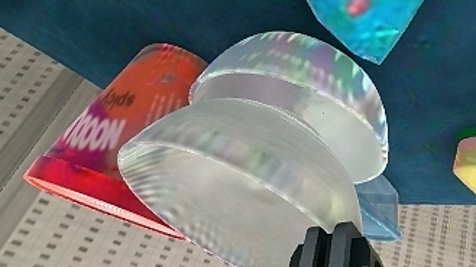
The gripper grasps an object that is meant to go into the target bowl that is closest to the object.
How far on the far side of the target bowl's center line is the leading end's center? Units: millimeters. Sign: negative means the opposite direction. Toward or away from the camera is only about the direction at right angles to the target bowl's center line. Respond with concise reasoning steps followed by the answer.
Leading end at [283, 143], target bowl at [284, 139]
Gap along the axis ≈ 7.3 mm
Pushed straight in, it lands at [287, 132]
Its miss has a component of 7.8 px closer to the camera
Scale that way ≈ 0.71 px/mm
Offset = 7.8 / 0.71 = 11.0 mm
So: -11.0
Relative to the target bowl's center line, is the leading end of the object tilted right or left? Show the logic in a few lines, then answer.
Leading end at [283, 143]
50 mm back along its center line: [237, 218]
If it were straight, that would be at [250, 229]
The difference has a component of 15.6 px left
At about 2.08 px/mm, that's 15.6 / 2.08 = 7.5 mm
Its rear end leans asin(7.5 / 50) = 9° that way, so its leading end points right
So: Right
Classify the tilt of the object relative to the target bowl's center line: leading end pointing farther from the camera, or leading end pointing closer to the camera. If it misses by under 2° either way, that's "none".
Farther
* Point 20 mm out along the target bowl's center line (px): [273, 169]
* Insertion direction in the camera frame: [0.31, -0.86, 0.41]
